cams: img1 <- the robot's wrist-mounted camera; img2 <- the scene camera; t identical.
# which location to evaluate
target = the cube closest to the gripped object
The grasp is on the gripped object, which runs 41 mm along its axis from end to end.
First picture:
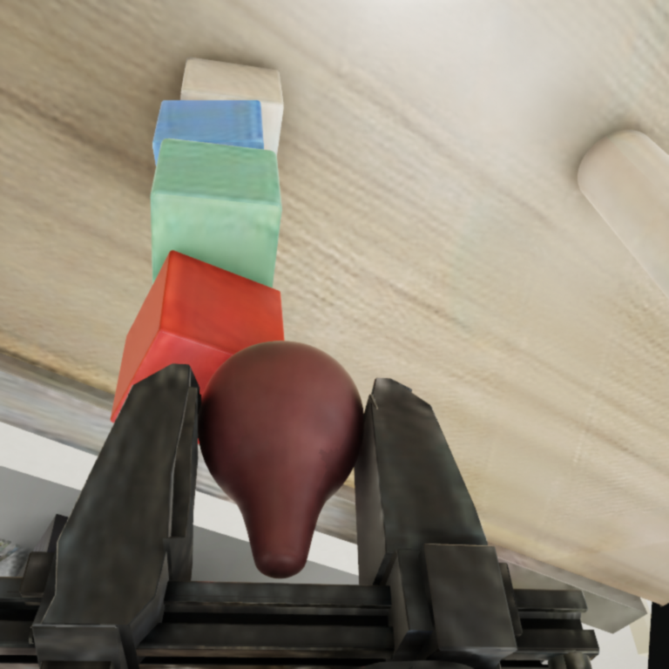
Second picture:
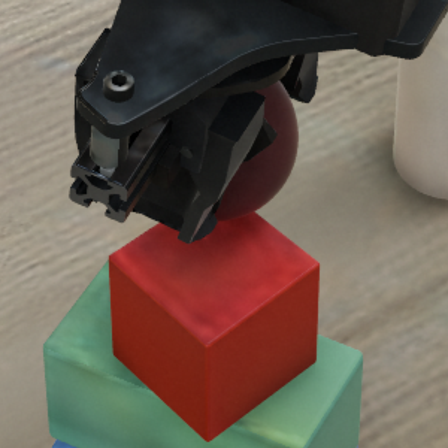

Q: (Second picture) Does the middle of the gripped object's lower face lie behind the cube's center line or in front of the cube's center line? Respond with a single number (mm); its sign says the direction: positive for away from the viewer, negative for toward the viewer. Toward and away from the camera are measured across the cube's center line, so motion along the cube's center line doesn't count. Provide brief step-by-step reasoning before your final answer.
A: The second picture: leading end at (213, 165), cube at (212, 261)
The first picture: leading end at (281, 390), cube at (198, 397)
Let g be the gap along the axis, d the offset away from the second picture's camera, and s the offset to the right in the second picture
s ≈ 0.3 mm
In the second picture it looks 18.3 mm out along the axis: 0.66 g + 0.75 d = 18.3
In the first picture it looks -2.0 mm out along the axis: 0.7 g - 0.34 d + 0.62 s = -2.0
Solving: g = 6.1 mm, d = 19.0 mm
So: 19.0
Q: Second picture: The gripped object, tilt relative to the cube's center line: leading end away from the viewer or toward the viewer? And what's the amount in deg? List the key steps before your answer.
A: If it were straight, the gripped object would be seen about 43° from end-on
It's seen about 40° from end-on
Its back end leans 43 - 40 = 3° toward the viewer, so its leading end points away from the viewer
So: 3° away
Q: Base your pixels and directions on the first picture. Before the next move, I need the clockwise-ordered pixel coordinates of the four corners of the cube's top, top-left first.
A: (153, 326), (290, 370), (235, 455), (108, 423)
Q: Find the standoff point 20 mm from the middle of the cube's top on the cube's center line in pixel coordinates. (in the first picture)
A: (194, 469)
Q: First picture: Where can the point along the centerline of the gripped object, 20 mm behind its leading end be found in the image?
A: (281, 468)
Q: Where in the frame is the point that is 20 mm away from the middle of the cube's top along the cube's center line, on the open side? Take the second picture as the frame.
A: (211, 189)
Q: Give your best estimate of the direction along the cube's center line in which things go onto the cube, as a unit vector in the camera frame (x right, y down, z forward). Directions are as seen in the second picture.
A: [0.02, 0.66, 0.75]
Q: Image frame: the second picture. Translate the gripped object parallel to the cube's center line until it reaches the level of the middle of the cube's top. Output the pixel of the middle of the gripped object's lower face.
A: (213, 187)
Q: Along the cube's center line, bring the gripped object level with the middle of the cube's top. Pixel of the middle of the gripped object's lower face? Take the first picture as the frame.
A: (280, 370)
